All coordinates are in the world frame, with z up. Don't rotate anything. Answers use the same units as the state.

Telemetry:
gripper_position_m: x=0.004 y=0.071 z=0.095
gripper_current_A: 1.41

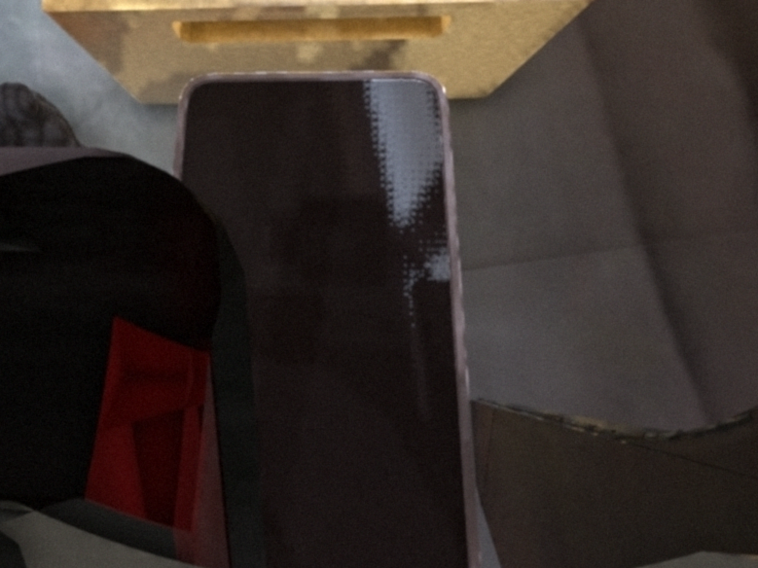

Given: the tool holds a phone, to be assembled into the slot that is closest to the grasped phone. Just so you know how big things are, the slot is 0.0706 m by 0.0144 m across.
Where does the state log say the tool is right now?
x=0.004 y=0.071 z=0.095
